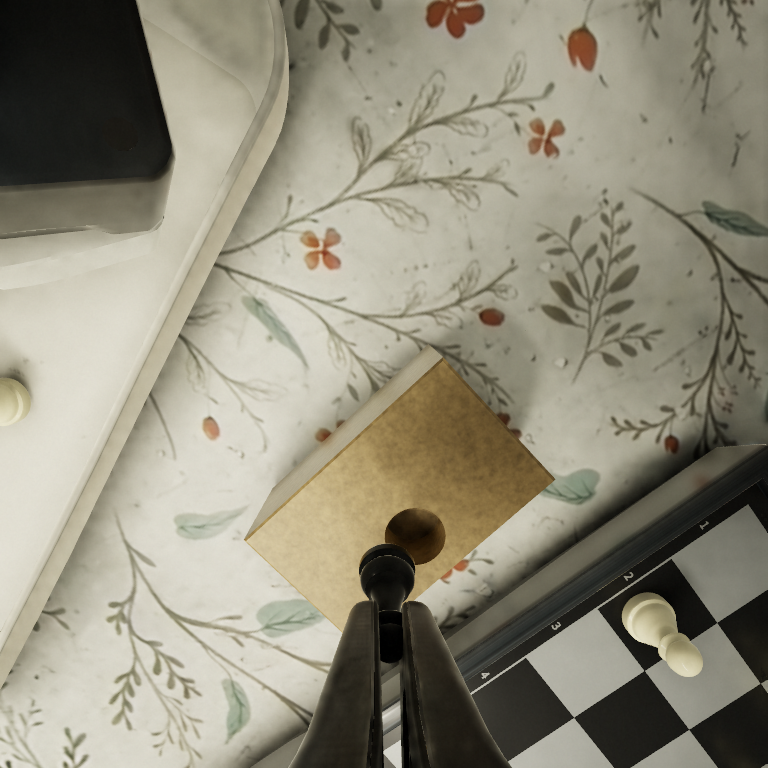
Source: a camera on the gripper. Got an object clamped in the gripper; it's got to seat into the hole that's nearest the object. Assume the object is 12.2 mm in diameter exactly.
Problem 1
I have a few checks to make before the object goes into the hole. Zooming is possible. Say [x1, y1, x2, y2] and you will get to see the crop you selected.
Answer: [250, 390, 530, 670]
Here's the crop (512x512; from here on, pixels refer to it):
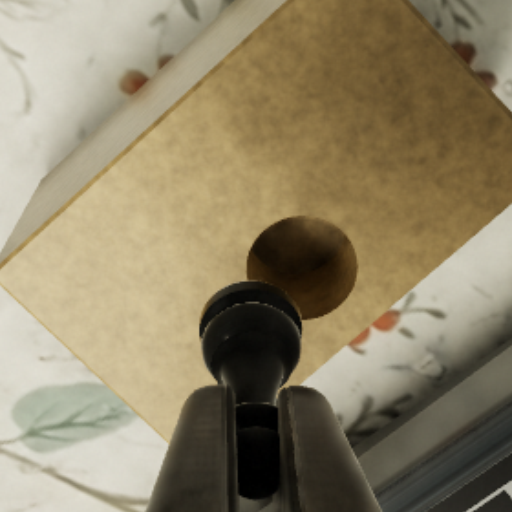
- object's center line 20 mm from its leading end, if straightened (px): [253, 427]
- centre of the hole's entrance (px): [302, 268]
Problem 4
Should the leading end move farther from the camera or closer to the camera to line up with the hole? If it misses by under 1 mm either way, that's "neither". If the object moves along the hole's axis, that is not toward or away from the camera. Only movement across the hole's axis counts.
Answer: farther
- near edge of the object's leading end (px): [245, 278]
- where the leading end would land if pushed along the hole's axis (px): [247, 239]
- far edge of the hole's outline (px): [306, 320]
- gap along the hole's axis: 22 mm
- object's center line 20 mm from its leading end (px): [255, 456]
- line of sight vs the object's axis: 40 degrees
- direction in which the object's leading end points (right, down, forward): [-0.02, -0.33, 0.94]
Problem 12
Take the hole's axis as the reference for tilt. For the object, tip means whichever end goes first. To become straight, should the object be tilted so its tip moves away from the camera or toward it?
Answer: It should be tilted so its tip moves away from the camera.
